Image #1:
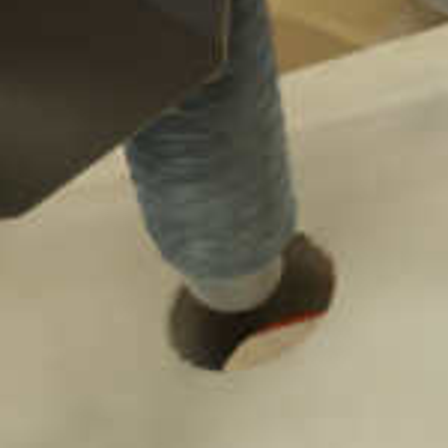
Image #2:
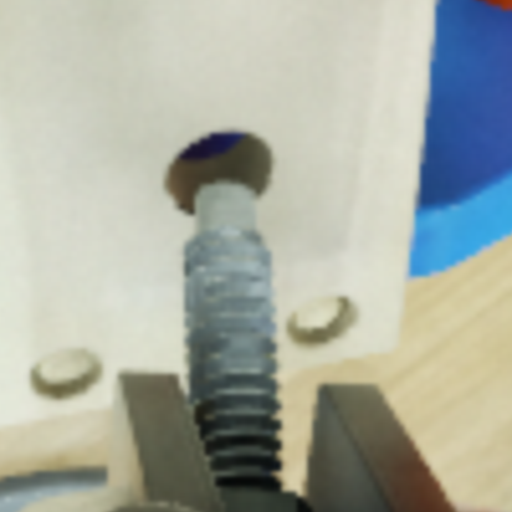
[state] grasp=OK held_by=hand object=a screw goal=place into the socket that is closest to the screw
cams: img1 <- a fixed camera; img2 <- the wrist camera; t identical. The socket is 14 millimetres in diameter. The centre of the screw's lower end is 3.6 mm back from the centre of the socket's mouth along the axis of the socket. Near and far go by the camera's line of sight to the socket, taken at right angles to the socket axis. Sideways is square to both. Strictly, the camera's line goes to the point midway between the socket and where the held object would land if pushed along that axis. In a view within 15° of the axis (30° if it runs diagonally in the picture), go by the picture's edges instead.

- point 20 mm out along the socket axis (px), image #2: (264, 290)
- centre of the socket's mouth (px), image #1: (250, 298)
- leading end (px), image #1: (234, 274)
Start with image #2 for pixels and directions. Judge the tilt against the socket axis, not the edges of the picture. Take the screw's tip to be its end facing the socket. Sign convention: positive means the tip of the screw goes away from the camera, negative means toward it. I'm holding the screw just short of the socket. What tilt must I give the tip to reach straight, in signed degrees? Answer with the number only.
11.2
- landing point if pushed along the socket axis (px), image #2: (217, 175)
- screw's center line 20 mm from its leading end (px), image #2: (231, 342)
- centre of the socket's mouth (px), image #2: (221, 174)
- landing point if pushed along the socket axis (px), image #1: (251, 303)
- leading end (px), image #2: (224, 195)
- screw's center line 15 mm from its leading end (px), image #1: (209, 157)
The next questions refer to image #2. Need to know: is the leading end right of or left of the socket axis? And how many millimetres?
left, 0.5 mm
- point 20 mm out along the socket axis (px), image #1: (145, 116)
